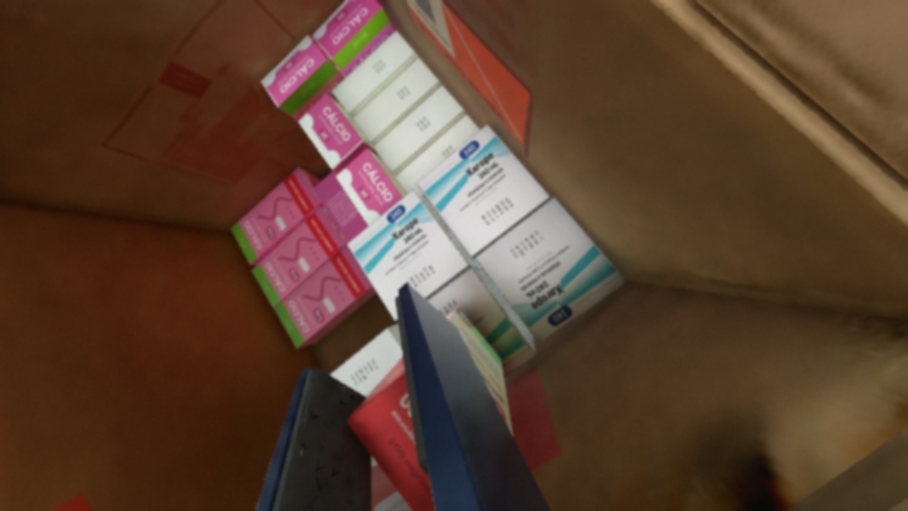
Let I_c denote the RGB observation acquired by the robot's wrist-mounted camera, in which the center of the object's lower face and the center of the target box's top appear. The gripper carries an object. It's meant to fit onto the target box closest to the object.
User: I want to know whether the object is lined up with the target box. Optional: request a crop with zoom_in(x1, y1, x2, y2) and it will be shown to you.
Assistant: zoom_in(350, 170, 680, 500)
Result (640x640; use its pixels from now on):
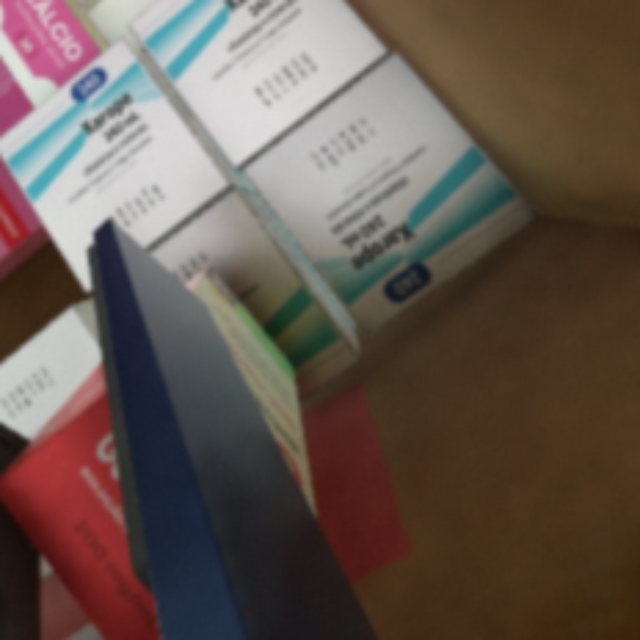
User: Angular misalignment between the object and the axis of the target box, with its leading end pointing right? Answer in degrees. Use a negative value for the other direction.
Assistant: -7
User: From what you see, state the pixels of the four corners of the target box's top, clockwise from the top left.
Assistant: (89, 296), (235, 186), (363, 361), (199, 471)
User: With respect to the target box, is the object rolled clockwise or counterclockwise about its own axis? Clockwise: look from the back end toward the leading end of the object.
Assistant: Counterclockwise
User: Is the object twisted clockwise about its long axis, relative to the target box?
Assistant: No
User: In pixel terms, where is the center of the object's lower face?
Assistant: (209, 349)
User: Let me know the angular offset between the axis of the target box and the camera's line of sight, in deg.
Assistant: 16 deg
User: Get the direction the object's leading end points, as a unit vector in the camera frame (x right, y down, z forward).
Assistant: [0.11, 0.03, 0.99]
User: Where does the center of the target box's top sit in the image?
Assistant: (218, 326)
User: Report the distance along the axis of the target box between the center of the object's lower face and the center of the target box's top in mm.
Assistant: Can't tell exactly from this far: about 0 to 14 mm. A closer look would help.
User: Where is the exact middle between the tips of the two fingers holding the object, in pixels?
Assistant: (61, 353)
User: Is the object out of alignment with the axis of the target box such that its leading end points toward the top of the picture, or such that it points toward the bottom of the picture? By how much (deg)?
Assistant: Up, 4 deg
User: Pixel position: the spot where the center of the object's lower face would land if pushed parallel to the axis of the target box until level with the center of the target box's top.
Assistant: (213, 344)
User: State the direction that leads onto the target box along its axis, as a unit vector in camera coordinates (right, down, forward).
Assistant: [0.23, 0.09, 0.97]
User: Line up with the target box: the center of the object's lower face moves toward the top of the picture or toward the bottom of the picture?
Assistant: Up
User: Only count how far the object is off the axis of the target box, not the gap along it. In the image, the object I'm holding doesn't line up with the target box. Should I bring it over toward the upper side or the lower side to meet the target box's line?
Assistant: upper
